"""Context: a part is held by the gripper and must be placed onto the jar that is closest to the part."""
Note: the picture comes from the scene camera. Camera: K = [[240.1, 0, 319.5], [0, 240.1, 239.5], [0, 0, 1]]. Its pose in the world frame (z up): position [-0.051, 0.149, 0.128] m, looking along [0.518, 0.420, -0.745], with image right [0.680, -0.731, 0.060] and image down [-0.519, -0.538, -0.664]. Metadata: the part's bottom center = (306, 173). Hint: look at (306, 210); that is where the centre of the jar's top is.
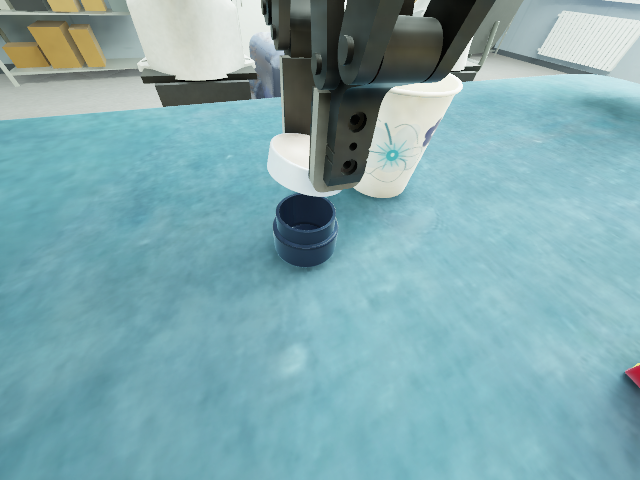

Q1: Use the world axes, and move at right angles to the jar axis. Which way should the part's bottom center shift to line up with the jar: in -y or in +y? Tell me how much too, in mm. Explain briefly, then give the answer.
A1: Move right ≈ 0.1 mm, along [0.70, -0.72, 0.00]
Move away from the camera ≈ 1.7 mm, along [0.72, 0.70, 0.00]
y: 0.1 × -0.72 + 1.7 × 0.7 = 1.1 mm
Answer: +y, 1.1 mm
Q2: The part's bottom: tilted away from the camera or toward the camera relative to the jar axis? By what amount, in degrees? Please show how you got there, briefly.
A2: If it were straight, the part would be seen about 57° from end-on
It's seen about 63° from end-on
Its upper end leans 63 - 57 = 6° away from the camera, so its bottom points toward the camera
Answer: Toward, 6°
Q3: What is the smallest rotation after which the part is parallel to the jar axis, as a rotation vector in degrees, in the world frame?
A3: [-6, -12, 0]
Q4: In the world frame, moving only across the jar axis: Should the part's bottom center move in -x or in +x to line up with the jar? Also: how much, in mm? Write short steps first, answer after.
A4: Move right ≈ 0.1 mm, along [0.70, -0.72, 0.00]
Move away from the camera ≈ 1.7 mm, along [0.72, 0.70, 0.00]
x: 0.1 × 0.7 + 1.7 × 0.72 = 1.3 mm
Answer: +x, 1.3 mm
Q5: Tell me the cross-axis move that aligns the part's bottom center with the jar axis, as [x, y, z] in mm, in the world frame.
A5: [1.3, 1.1, 0.0]
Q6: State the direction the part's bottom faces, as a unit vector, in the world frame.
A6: [-0.21, 0.10, -0.97]
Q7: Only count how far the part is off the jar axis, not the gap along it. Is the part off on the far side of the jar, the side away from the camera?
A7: No
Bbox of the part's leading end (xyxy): [267, 154, 343, 196]
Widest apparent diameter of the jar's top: 61 px
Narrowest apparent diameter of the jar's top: 40 px
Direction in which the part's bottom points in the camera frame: [-0.27, 0.71, 0.65]
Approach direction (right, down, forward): [-0.06, 0.66, 0.75]
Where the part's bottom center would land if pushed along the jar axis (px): (305, 212)
